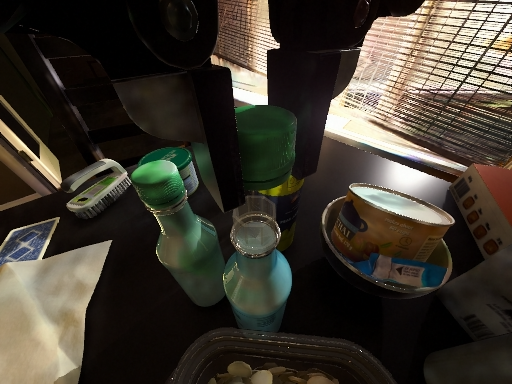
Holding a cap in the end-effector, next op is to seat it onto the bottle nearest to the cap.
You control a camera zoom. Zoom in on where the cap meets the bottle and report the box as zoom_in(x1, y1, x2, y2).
zoom_in(160, 70, 330, 240)
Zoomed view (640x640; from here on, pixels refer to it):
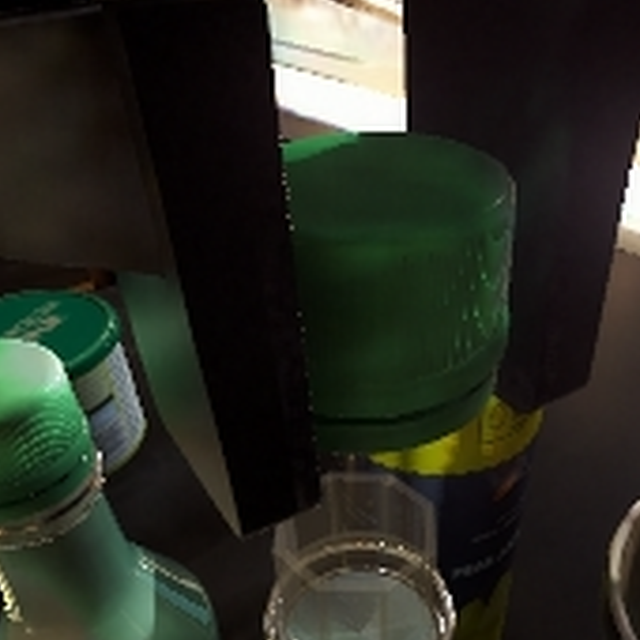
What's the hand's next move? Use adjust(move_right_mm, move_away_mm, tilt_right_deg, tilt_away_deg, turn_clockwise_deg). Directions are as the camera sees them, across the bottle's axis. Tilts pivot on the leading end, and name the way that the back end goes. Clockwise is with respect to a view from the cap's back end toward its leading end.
adjust(-2.0, 1.0, 1, 0, 0)
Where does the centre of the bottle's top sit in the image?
[355, 526]
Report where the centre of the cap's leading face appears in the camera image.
[367, 372]
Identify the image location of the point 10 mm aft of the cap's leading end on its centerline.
[363, 279]
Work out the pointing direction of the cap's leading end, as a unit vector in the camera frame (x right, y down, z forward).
[0.04, 0.74, 0.67]
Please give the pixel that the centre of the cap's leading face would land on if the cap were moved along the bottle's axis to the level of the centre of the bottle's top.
[372, 532]
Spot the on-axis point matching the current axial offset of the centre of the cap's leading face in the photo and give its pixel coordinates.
[346, 368]
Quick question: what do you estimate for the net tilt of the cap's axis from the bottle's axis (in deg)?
1°
